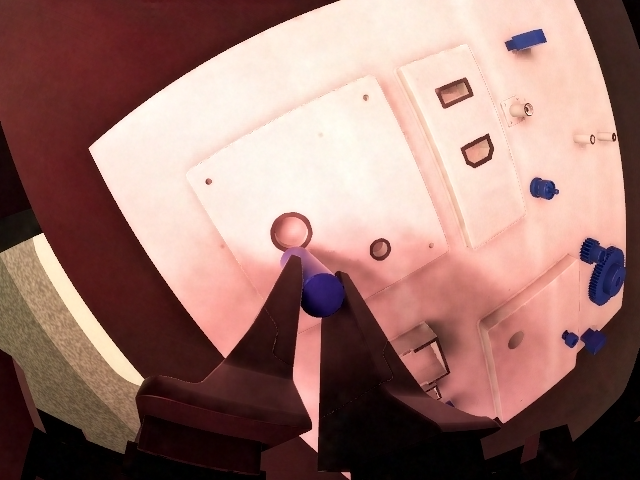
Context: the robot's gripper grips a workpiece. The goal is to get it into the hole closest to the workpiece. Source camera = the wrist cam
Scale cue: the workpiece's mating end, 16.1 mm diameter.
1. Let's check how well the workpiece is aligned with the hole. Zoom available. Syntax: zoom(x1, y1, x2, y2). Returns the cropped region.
zoom(240, 180, 390, 330)
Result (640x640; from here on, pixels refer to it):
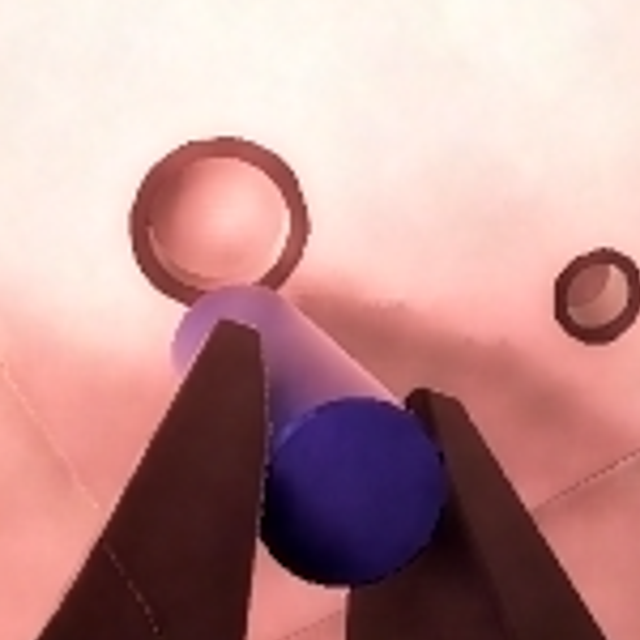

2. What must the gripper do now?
Tilt the workpiece's rear end 8 degrees left and 6 degrees away from the camera, pivoting on its leading end. Move the workpiece 11 mm towards the camera. Then slide it straight in.

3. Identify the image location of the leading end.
[240, 351]

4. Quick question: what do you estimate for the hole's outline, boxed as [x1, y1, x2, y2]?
[148, 157, 289, 293]

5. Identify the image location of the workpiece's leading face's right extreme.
[308, 339]

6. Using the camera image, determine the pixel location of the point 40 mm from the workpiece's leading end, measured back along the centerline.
[324, 457]

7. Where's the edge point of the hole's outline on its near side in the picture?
[209, 157]

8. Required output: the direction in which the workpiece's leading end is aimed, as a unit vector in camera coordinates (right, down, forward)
[-0.25, -0.15, 0.96]

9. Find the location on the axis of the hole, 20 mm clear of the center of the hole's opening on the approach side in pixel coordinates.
[225, 275]

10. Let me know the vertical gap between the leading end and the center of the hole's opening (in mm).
13 mm

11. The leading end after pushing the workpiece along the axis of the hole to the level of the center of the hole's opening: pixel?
[234, 315]

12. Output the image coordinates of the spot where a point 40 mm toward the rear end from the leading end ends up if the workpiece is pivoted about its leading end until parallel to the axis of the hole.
[265, 513]
